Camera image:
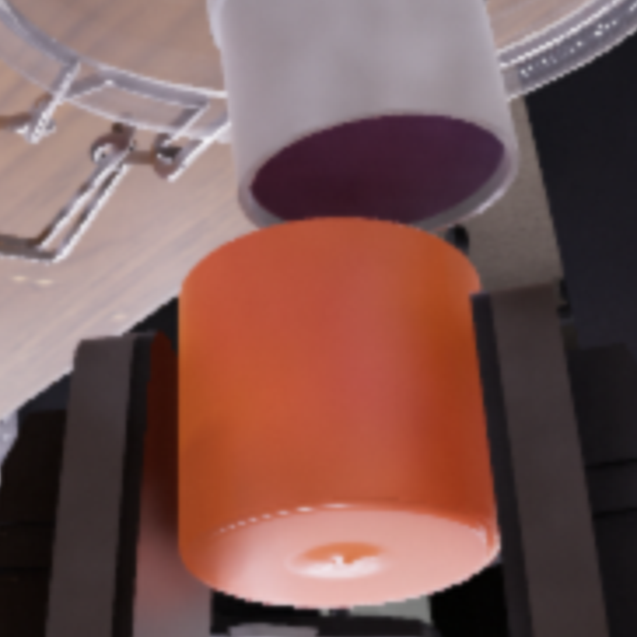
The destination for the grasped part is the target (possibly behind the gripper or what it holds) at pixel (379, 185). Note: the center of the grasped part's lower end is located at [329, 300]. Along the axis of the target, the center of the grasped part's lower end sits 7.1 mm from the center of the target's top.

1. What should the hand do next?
Swing the grasped part's rear end 4° right and 7° away from the camera, pivoting on its leading end. Shift the grasped part 6 mm right and 7 mm toward the camera. Then push it straight on.
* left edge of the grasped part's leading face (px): [180, 313]
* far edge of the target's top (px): [386, 246]
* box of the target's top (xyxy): [237, 109, 520, 248]
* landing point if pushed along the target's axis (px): [319, 231]
